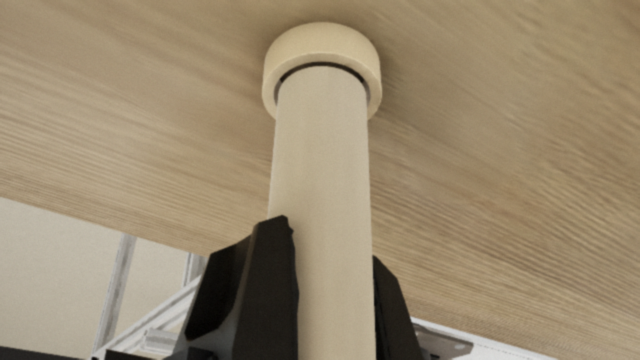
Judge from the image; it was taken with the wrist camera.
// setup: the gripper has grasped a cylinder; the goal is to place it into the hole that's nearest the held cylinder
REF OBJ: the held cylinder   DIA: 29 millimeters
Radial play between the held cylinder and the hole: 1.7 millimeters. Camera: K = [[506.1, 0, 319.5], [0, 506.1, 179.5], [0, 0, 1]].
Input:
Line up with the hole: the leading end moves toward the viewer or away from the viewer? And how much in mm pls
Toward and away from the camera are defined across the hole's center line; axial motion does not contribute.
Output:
away, 3.7 mm
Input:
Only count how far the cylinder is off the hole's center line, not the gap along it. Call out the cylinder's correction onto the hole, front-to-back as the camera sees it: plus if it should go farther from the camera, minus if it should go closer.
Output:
+3.7 mm
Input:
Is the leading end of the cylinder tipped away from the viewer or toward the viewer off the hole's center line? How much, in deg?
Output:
0°
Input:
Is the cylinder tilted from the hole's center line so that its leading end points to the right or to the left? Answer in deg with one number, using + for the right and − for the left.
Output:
1
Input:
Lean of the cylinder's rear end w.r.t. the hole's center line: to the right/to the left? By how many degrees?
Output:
left, 1°
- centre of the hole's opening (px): [321, 98]
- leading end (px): [322, 98]
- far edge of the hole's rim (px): [321, 129]
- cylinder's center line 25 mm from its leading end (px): [320, 158]
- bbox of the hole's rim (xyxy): [274, 62, 369, 128]
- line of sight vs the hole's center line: 47°
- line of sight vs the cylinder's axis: 47°
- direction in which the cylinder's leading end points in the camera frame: [0.02, -0.83, 0.56]
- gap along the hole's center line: 3.3 mm
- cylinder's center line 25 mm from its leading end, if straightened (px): [321, 158]
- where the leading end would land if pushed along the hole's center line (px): [322, 90]
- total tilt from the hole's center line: 1°
